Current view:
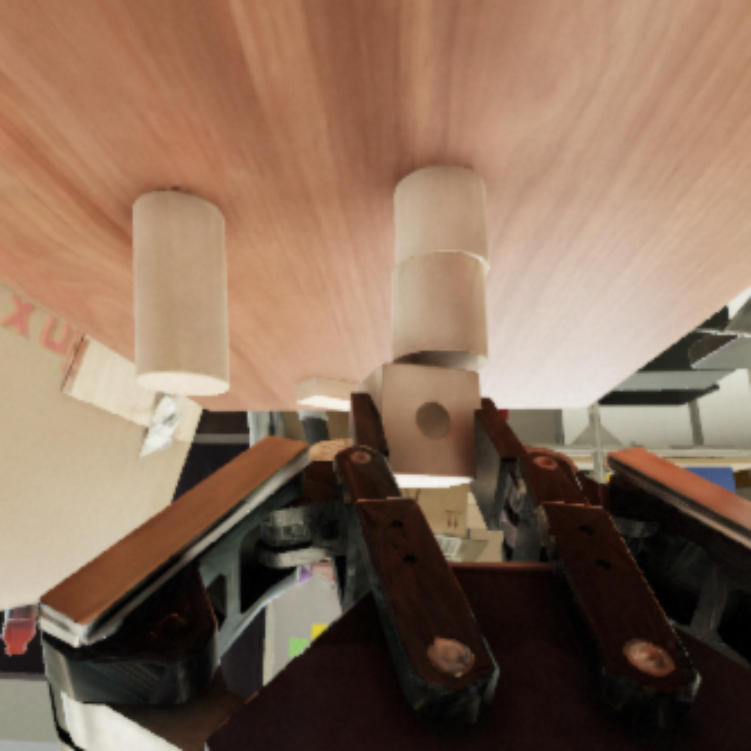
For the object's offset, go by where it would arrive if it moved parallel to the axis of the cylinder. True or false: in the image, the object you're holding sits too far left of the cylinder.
True
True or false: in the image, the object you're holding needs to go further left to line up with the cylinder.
False
